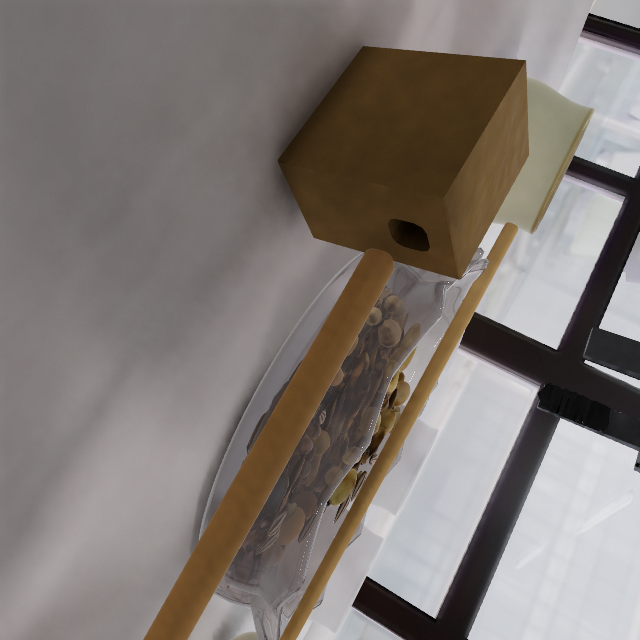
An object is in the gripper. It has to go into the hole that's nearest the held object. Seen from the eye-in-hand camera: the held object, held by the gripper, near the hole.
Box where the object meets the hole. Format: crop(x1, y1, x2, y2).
crop(260, 180, 470, 390)
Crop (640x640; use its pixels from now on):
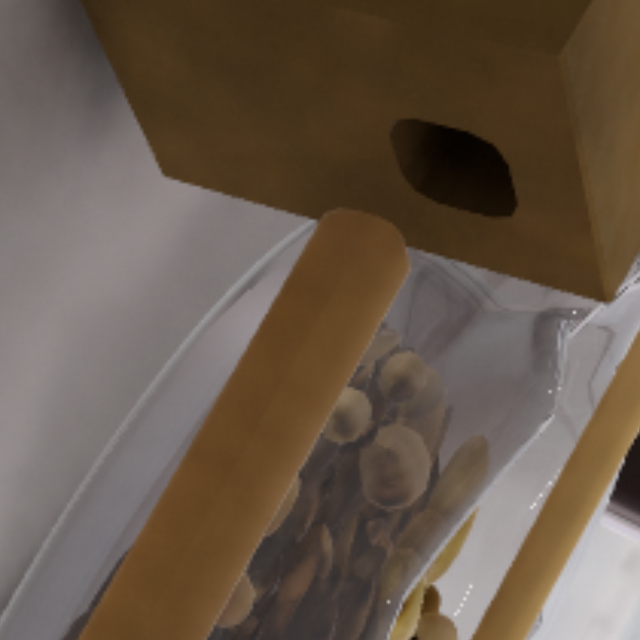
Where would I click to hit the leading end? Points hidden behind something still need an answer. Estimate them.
[372, 233]
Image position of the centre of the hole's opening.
[453, 169]
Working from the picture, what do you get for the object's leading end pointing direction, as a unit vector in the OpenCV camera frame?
[0.48, -0.82, 0.31]
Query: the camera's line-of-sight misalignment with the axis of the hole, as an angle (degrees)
59.0°
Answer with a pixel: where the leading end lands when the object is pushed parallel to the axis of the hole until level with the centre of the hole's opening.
[416, 162]
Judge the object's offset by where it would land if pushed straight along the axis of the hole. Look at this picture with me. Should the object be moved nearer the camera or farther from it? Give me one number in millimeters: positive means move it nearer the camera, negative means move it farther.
+2.0 mm
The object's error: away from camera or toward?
Away from the camera.
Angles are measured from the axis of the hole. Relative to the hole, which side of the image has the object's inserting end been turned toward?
Left
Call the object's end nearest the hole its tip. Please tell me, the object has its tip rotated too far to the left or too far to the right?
Too far to the left.
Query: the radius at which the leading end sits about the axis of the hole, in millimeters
3.3 mm
